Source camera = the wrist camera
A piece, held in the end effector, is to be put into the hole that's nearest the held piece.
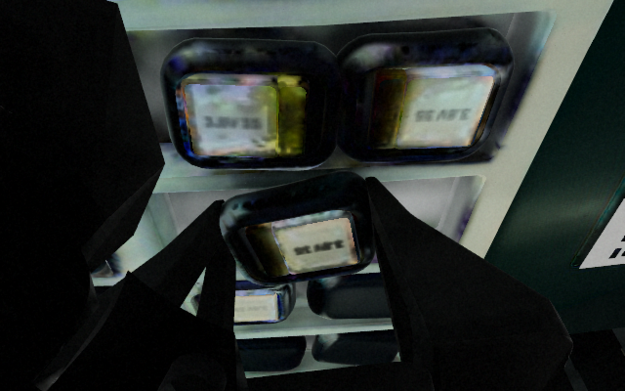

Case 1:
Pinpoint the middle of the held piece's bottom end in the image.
[298, 217]
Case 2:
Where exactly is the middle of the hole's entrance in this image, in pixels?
[313, 230]
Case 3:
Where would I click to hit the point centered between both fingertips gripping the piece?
[297, 203]
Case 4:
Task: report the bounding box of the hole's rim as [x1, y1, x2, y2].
[136, 175, 485, 275]
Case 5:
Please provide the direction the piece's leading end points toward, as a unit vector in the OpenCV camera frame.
[-0.05, -0.71, 0.71]
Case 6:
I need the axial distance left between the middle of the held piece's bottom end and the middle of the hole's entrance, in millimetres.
5.9 mm
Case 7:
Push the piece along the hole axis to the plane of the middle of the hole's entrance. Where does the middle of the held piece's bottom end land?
[298, 204]
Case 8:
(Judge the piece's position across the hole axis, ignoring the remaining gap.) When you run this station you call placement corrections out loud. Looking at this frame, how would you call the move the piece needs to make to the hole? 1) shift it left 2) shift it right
2
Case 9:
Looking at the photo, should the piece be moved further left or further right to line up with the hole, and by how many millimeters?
Further right, 5.2 mm
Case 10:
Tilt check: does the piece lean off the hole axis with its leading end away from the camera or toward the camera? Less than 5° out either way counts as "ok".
ok
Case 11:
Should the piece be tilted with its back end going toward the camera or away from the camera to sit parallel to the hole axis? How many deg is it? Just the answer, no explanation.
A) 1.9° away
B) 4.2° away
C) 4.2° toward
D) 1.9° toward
A
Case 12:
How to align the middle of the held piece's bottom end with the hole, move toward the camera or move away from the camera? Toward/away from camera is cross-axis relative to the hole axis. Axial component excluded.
Away
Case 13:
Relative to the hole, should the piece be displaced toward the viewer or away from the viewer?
Away from the viewer
